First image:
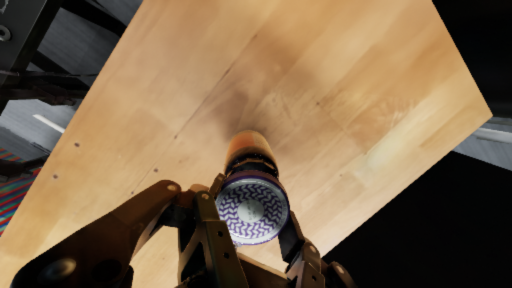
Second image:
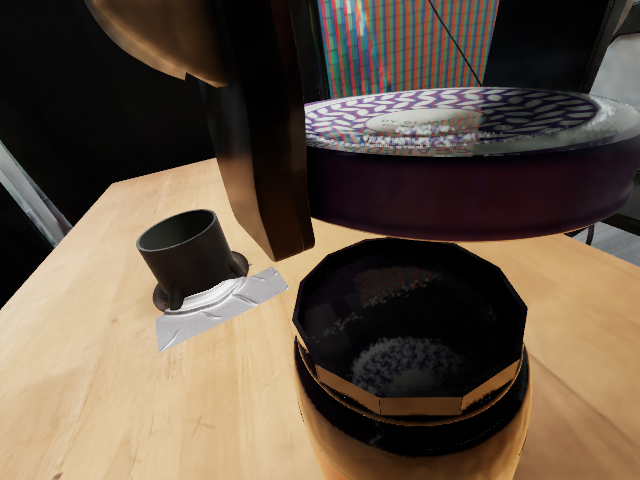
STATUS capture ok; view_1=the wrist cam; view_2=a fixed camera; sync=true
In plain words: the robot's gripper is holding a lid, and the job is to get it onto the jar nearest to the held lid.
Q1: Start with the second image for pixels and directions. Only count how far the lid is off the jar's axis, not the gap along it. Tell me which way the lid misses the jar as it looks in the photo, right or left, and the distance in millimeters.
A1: Right, 5 millimeters
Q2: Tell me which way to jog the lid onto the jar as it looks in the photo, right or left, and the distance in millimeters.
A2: Left, 5 millimeters
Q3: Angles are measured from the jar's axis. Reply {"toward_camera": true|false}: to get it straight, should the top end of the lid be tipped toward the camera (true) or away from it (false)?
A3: {"toward_camera": true}
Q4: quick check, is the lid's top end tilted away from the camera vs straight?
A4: yes
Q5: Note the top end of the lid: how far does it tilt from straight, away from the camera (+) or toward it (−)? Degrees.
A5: 2°
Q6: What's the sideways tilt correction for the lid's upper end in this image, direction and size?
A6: Left, 6°
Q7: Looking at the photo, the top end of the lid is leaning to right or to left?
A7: right
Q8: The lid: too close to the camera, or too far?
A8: Too far
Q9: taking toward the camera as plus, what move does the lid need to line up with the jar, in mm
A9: +3 mm
